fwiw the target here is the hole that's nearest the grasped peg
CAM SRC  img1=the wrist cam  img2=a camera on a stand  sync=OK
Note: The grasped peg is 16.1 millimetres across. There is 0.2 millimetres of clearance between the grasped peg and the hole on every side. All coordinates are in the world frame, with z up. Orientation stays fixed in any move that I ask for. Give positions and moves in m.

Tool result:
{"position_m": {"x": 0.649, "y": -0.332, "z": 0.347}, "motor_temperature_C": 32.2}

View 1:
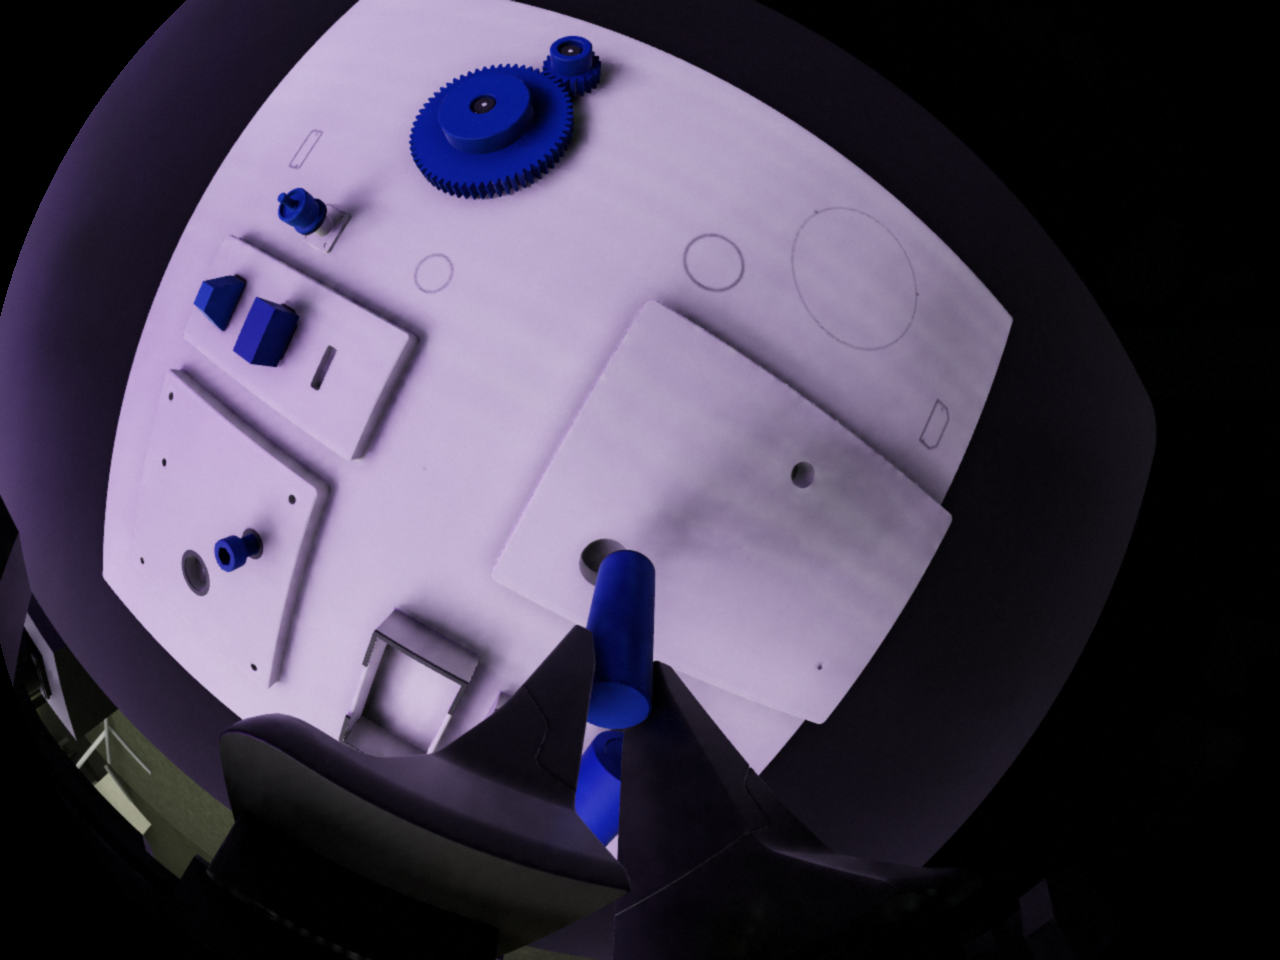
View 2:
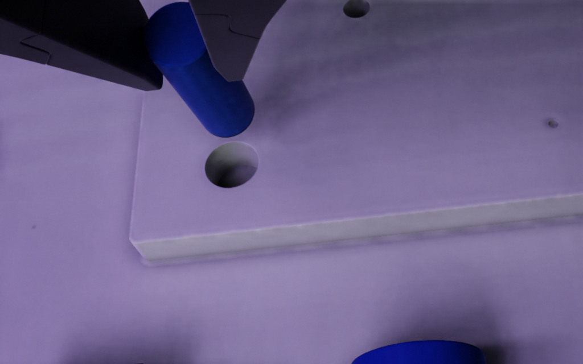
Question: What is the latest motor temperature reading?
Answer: 32.2 C
